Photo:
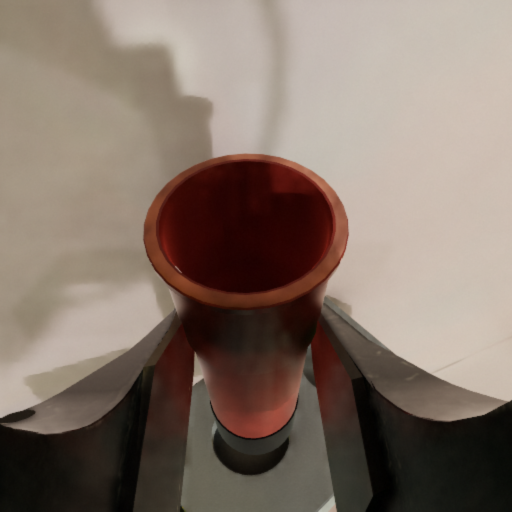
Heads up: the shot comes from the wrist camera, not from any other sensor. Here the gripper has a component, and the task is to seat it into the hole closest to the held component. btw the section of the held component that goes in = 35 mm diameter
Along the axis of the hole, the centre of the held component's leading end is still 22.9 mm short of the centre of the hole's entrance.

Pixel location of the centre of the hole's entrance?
(250,434)

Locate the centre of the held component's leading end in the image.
(254,413)

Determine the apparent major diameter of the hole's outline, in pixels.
79 px

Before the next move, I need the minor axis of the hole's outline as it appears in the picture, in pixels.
77 px

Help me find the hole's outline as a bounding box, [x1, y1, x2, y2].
[211, 397, 289, 475]

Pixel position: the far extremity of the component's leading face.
(252,376)

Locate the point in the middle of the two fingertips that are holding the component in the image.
(248,302)

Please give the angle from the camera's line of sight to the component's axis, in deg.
19°

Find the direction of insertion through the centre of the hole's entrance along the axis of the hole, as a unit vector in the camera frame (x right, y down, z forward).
[0.02, 0.66, 0.75]

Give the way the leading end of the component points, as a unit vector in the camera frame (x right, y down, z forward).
[0.01, 0.61, 0.80]

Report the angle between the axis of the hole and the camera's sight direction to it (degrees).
21°

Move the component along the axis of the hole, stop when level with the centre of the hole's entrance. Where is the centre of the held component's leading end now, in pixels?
(255,433)

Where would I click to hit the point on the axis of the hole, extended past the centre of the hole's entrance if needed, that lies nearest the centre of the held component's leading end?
(249,414)

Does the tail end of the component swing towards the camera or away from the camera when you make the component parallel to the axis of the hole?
Away

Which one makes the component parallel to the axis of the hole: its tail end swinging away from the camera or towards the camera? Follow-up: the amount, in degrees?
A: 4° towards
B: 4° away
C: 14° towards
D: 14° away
B

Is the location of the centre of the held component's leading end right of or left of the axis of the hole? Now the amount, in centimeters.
Right, 0.3 cm

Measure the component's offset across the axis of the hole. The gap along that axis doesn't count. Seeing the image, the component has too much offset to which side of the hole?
The right

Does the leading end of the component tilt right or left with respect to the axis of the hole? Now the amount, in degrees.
0°

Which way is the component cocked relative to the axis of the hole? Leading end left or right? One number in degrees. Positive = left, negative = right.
0
